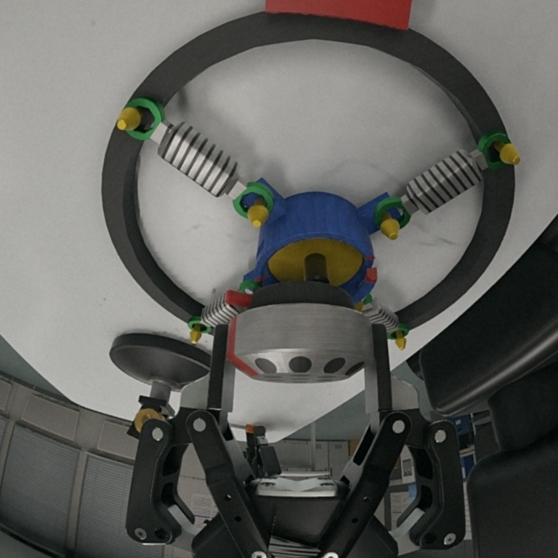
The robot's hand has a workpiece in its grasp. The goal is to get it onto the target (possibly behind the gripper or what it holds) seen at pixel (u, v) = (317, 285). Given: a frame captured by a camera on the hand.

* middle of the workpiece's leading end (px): (300, 302)
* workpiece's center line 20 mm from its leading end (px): (300, 344)
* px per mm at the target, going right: 2.1
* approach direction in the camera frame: [0.03, -0.75, 0.66]
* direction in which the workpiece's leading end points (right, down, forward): [0.02, -0.90, 0.44]
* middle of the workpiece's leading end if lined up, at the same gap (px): (318, 299)
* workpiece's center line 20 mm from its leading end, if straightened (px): (300, 340)
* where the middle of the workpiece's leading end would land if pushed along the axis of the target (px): (299, 288)
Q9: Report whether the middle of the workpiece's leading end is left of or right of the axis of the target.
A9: left
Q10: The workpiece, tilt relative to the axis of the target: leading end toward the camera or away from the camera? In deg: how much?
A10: toward, 15°
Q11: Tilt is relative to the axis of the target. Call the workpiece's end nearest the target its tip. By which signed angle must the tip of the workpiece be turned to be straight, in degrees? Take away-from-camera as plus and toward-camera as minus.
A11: +15°
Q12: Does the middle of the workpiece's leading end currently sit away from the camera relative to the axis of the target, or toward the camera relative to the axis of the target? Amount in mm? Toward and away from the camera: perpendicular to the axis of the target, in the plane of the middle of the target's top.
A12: away, 1.4 mm
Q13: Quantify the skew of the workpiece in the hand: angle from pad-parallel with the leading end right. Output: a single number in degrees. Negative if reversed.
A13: 0
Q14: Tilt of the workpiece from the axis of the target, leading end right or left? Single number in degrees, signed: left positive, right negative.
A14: -1
